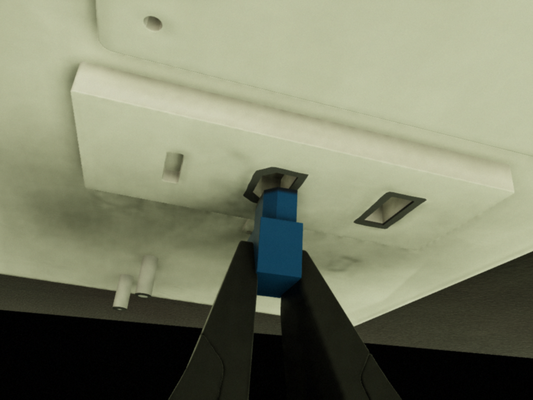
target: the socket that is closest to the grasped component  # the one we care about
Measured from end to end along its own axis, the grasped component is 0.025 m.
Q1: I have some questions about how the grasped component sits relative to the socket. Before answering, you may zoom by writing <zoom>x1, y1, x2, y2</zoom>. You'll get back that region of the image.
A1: <zoom>160, 150, 360, 350</zoom>
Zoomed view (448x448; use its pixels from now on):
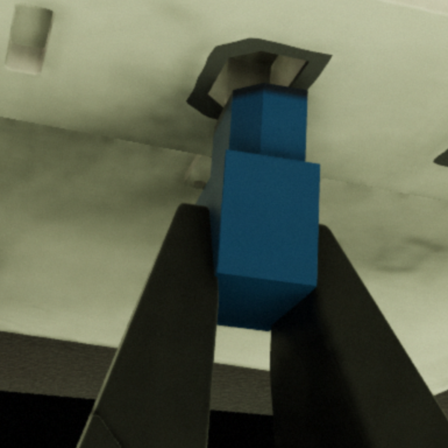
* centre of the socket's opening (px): [252, 85]
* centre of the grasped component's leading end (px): [256, 114]
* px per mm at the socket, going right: 7.7
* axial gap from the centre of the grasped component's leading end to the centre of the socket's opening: 3.1 mm
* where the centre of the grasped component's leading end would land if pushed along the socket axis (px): [258, 93]
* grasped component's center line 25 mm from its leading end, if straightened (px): [240, 301]
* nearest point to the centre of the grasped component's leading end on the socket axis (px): [250, 107]

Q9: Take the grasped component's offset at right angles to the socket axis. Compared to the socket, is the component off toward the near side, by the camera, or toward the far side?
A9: Toward the far side, 1.9 mm.

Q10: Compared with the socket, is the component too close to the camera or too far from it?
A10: Too far

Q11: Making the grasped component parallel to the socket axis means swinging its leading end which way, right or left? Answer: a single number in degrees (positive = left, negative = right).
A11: -1

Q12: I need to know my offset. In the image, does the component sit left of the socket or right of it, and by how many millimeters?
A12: Right of it, 0.9 mm

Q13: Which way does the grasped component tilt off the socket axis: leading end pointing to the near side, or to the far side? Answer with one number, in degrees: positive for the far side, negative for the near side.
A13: 0
